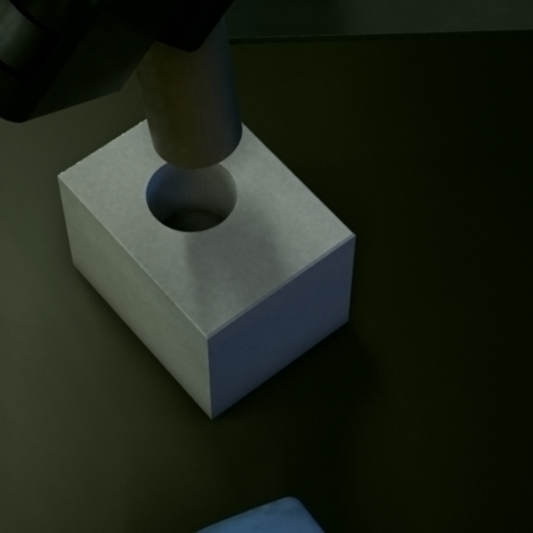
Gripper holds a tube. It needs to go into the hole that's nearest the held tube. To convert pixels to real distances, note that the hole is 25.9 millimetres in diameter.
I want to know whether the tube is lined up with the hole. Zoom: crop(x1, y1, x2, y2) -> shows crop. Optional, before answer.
crop(70, 40, 330, 300)
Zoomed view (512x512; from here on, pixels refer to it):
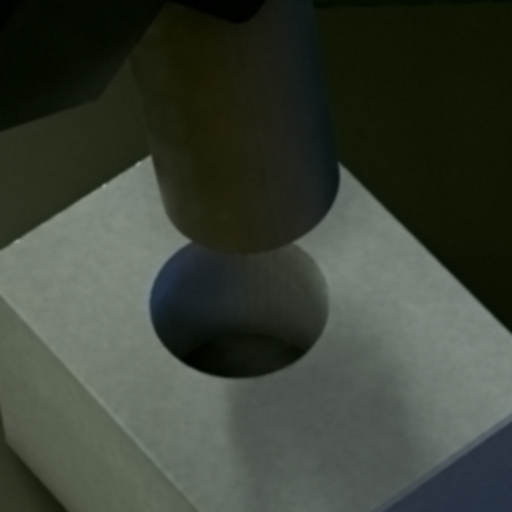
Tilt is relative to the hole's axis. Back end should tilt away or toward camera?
toward
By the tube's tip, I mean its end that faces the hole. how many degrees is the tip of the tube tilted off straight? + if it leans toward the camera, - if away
+4.0°
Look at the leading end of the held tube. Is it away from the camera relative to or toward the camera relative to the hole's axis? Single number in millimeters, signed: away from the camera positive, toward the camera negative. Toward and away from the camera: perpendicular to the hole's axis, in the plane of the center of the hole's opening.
-1.5
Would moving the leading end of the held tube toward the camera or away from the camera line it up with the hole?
Away
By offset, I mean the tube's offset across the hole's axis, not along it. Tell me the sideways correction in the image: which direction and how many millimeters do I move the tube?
Left, 2.5 mm
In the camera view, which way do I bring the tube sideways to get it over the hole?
To the left
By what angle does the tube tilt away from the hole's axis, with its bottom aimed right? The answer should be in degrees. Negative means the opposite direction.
+5.3
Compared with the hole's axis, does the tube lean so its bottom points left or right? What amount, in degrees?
5.3 degrees right
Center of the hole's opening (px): (239, 302)
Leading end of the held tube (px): (250, 184)
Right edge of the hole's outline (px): (329, 297)
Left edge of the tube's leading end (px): (161, 194)
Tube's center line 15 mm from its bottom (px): (236, 111)
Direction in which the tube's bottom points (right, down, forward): [0.09, 0.58, 0.81]
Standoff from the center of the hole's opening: 30.4 mm
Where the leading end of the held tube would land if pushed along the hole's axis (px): (257, 310)
